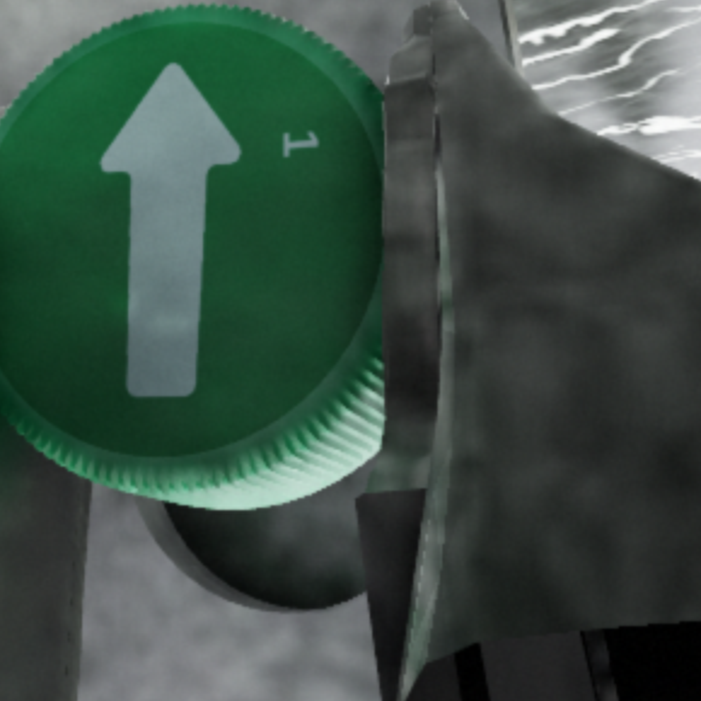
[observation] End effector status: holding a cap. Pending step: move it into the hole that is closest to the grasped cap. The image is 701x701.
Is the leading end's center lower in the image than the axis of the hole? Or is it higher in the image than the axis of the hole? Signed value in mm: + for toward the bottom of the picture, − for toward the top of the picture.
-9

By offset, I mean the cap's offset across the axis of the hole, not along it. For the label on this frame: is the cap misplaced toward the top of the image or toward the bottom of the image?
Top

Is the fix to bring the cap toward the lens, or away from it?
Away from the lens, 5 mm.
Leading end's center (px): (233, 272)
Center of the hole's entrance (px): (280, 424)
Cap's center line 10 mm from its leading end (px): (183, 237)
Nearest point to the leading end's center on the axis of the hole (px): (112, 373)
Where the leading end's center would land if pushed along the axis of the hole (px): (366, 352)
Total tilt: 2°
